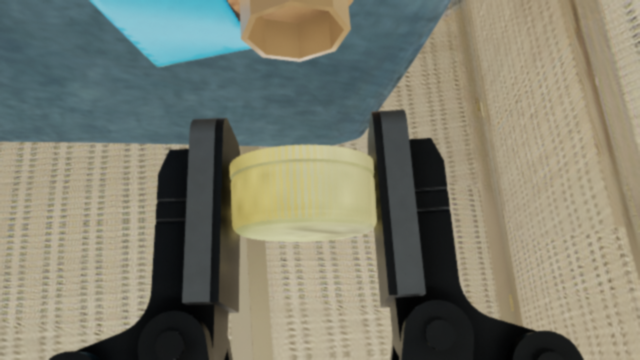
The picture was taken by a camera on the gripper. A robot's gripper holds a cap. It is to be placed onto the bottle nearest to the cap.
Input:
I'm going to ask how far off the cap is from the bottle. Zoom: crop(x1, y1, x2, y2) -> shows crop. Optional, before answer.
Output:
crop(150, 0, 460, 310)
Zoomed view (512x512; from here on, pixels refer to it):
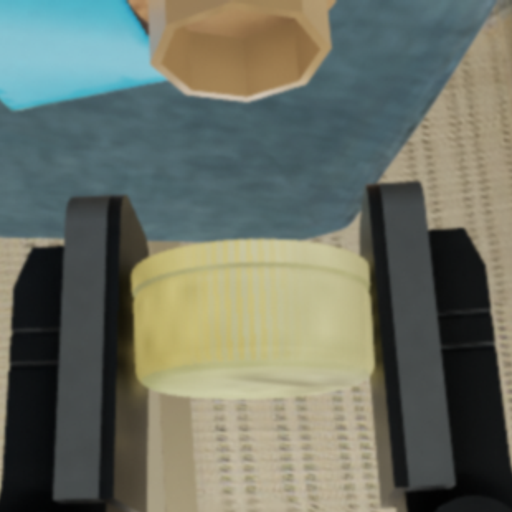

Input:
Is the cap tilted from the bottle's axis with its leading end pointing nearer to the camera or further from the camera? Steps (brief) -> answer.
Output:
Leading end at (251, 273)
10 mm back along its center line: (253, 350)
If it were straight, that would be at (255, 349)
The difference has a component of 1.6 px further from the camera
At about 2.1 px/mm, that's 1.6 / 2.1 = 0.8 mm
Its tail end leans asin(0.8 / 10) = 5° that way, so its leading end points nearer to the camera
Answer: nearer

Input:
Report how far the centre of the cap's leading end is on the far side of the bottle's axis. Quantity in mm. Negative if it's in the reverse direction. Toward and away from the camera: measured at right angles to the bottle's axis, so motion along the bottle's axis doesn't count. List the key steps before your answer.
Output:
Leading end at (251, 273), bottle at (240, 56)
Gap along the axis ≈ 31.9 mm
Pushed straight on, it lands at (238, 57)
Its miss has a component of 0.3 px further from the camera
Scale that way ≈ 3.98 px/mm
Offset = 0.3 / 3.98 = 0.1 mm
Answer: 0.1

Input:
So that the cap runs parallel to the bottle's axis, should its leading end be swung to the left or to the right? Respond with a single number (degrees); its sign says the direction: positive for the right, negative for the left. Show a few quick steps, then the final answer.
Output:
Leading end at (251, 273)
10 mm back along its center line: (253, 350)
If it were straight, that would be at (255, 349)
The difference has a component of 2.5 px to the left
At about 7.99 px/mm, that's 2.5 / 7.99 = 0.3 mm
Its tail end leans asin(0.3 / 10) = 2° that way, so its leading end points to the right
Answer: -2
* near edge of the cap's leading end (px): (248, 238)
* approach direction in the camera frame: [-0.07, -0.95, 0.31]
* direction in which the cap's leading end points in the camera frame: [-0.03, -0.97, 0.24]
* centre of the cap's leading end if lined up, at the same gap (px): (253, 273)
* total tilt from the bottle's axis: 5 degrees
